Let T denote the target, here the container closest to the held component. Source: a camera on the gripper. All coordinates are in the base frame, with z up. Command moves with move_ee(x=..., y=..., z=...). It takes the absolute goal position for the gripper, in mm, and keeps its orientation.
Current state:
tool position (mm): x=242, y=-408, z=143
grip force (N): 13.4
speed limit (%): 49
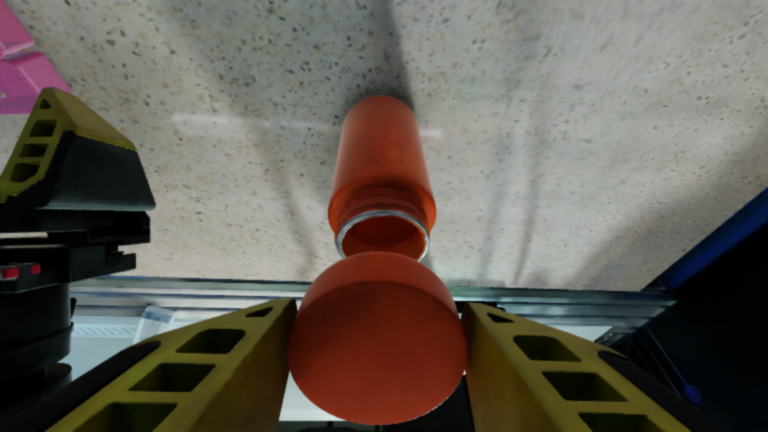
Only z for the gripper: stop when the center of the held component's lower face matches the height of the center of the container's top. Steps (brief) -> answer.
Now at x=242, y=-408, z=143
Move by x=0, y=0, z=-36
x: 242 + 0 = 242
y: -408 + 0 = -408
z: 143 - 36 = 107
=> move_ee(x=242, y=-408, z=107)
